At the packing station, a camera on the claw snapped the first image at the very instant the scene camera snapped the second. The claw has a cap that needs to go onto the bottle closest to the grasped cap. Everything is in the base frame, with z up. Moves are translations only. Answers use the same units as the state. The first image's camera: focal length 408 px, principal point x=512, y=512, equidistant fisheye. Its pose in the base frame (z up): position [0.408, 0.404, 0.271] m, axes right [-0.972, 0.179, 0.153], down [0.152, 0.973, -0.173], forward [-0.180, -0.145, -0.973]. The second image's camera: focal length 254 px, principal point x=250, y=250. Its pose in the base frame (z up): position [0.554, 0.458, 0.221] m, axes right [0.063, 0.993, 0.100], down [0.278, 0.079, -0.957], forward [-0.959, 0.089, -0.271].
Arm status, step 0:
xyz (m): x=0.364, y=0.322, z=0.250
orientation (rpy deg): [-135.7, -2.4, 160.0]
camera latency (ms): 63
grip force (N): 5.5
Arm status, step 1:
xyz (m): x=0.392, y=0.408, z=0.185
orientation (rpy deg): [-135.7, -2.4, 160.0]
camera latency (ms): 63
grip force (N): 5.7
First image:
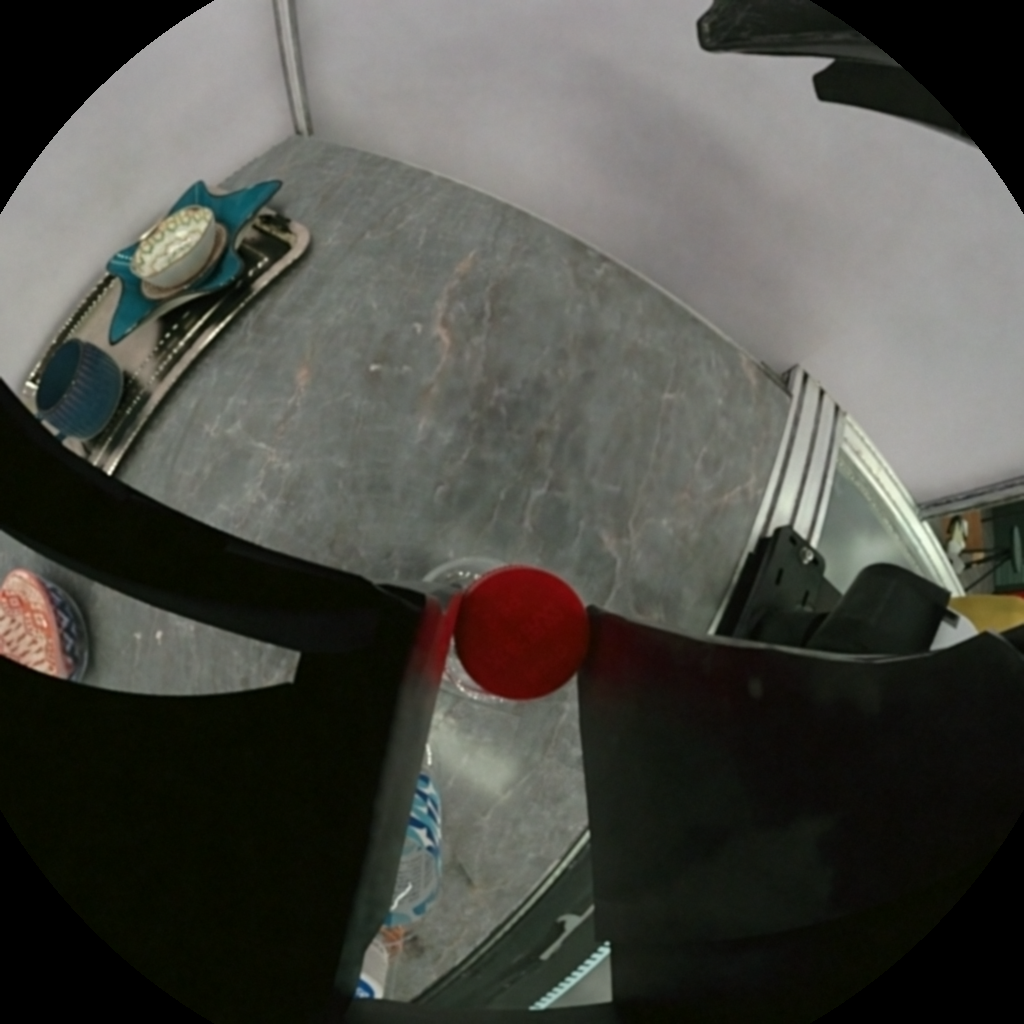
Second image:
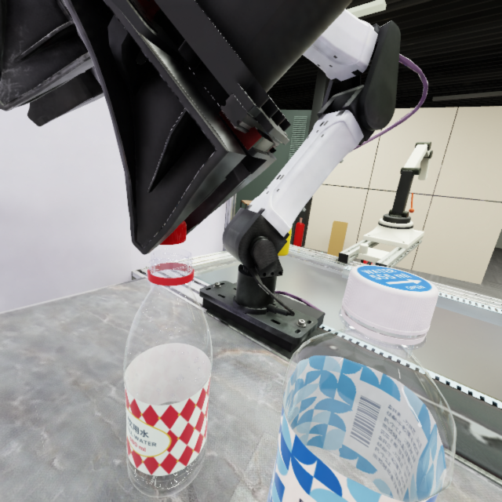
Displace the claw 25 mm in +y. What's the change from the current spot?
x=0.000, y=0.025, z=0.000
